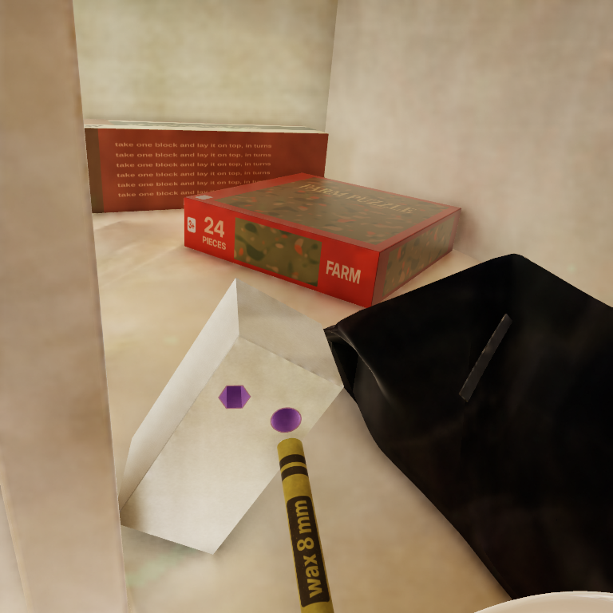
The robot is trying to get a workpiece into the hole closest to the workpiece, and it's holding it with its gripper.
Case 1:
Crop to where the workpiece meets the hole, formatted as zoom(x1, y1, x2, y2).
zoom(180, 370, 340, 530)
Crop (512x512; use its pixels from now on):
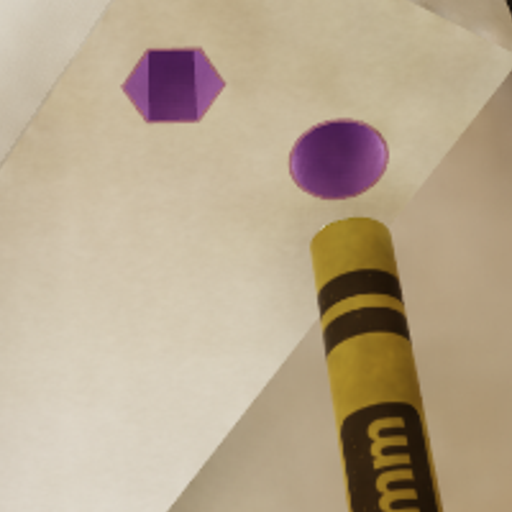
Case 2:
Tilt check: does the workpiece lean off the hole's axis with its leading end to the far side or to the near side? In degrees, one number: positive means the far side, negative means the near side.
-15
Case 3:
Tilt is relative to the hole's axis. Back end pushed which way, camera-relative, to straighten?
Toward the camera.
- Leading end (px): (350, 239)
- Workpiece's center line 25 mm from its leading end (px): (390, 482)
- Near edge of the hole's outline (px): (332, 122)
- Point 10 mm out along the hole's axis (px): (349, 222)
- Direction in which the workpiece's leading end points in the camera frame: [-0.17, -0.65, 0.74]
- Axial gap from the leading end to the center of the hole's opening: 12.4 mm
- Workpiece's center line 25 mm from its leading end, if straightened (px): (383, 436)
